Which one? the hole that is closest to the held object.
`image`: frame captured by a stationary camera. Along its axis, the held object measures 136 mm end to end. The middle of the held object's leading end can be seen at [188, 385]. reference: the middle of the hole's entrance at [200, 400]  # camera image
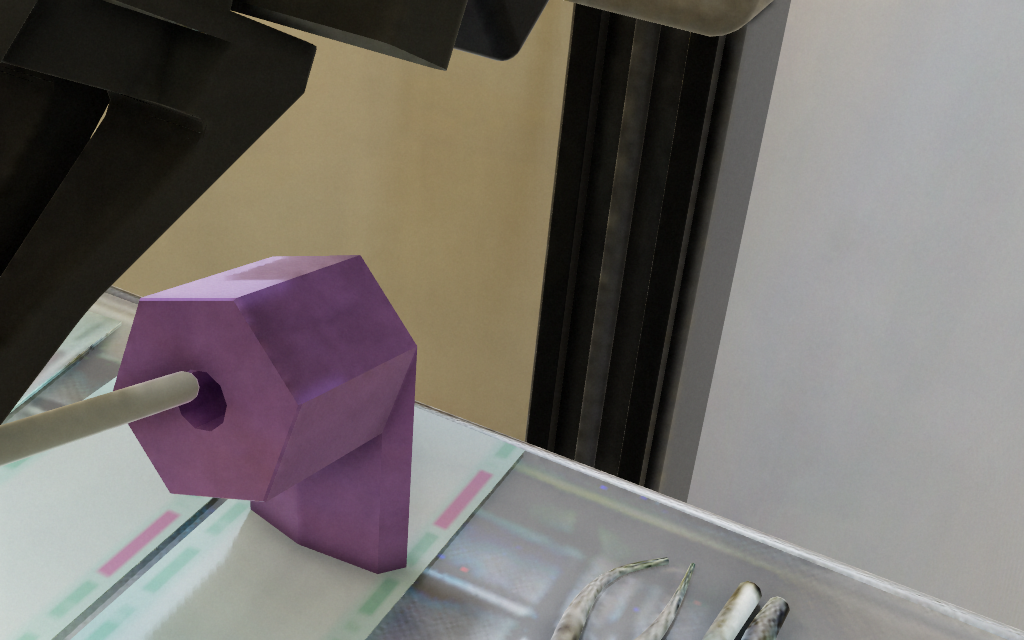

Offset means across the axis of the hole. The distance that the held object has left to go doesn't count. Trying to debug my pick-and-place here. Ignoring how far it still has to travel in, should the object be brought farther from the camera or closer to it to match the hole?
Farther
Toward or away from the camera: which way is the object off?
Toward the camera
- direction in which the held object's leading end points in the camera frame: [0.45, -0.17, 0.88]
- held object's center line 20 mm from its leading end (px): [101, 413]
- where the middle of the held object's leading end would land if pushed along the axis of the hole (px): [207, 377]
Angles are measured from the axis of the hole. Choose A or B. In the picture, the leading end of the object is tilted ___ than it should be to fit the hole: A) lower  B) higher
A
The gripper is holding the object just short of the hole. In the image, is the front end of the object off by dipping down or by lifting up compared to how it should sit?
down
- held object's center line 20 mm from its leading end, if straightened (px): [104, 421]
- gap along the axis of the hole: 4.8 mm
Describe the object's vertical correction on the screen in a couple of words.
Move it down
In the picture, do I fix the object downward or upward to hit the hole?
Fix it downward in the picture.
